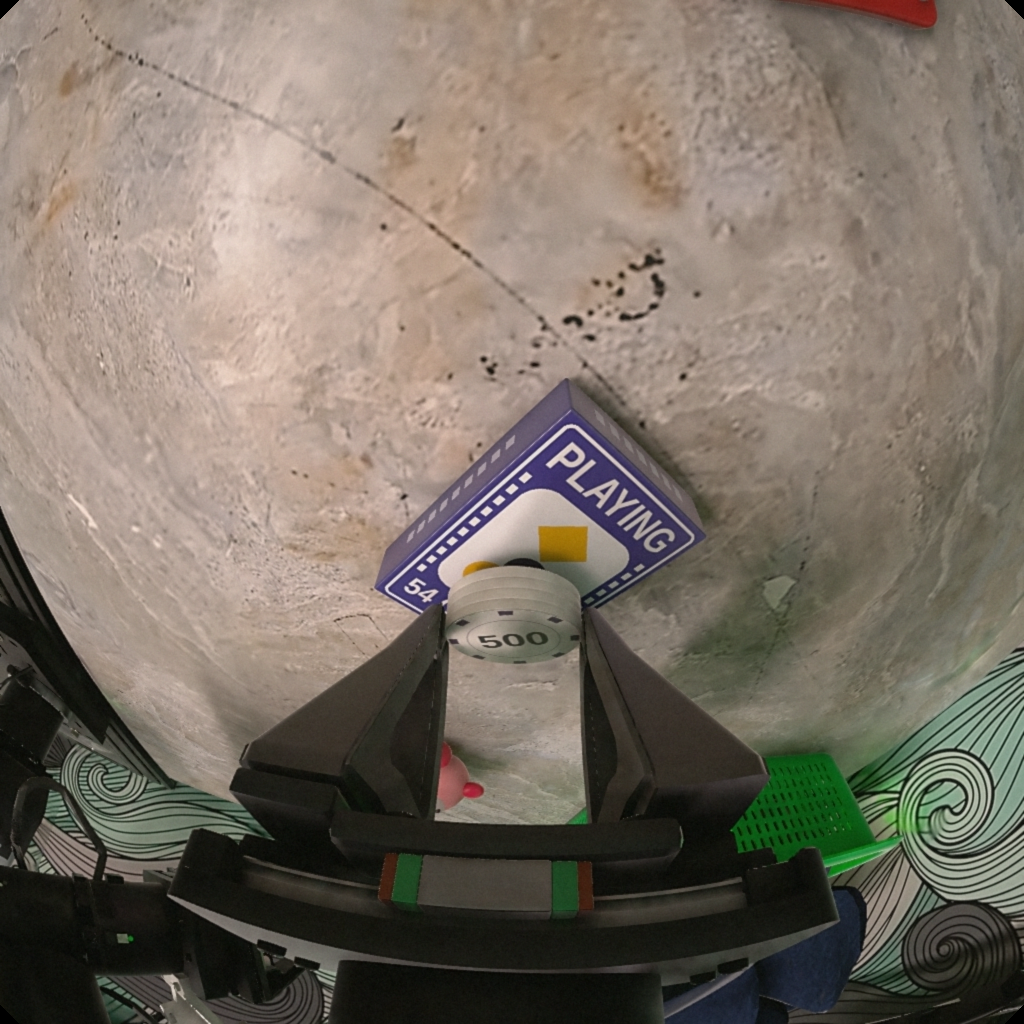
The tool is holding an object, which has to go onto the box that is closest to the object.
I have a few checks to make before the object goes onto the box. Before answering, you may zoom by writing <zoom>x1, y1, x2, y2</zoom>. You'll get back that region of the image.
<zoom>190, 230, 810, 850</zoom>
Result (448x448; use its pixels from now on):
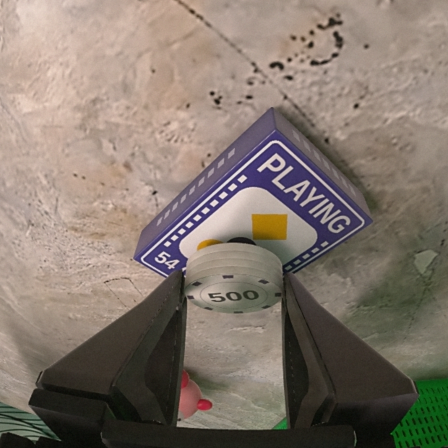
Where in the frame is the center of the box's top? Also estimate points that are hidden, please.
x=247, y=243
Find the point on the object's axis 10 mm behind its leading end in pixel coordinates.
x=233, y=289
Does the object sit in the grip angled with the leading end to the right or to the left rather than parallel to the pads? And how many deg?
0°
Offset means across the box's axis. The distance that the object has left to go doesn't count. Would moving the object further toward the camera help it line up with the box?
Yes
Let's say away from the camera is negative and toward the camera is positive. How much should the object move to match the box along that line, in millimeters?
+7.3 mm
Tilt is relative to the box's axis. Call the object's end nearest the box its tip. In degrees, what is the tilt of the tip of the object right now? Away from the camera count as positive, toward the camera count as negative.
-13°
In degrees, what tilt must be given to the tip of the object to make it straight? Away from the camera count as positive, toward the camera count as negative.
+13°
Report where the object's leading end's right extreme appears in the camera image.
x=281, y=267
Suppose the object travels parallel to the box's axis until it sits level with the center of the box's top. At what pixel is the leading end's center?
x=234, y=255
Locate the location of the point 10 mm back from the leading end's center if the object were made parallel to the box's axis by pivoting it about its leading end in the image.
x=233, y=286
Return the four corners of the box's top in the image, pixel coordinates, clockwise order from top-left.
x=131, y=259, x=276, y=127, x=374, y=222, x=228, y=313
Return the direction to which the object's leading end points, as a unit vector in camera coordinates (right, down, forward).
[0.02, -0.78, 0.62]
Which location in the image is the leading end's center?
x=234, y=267
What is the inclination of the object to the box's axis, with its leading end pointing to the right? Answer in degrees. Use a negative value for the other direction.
-1
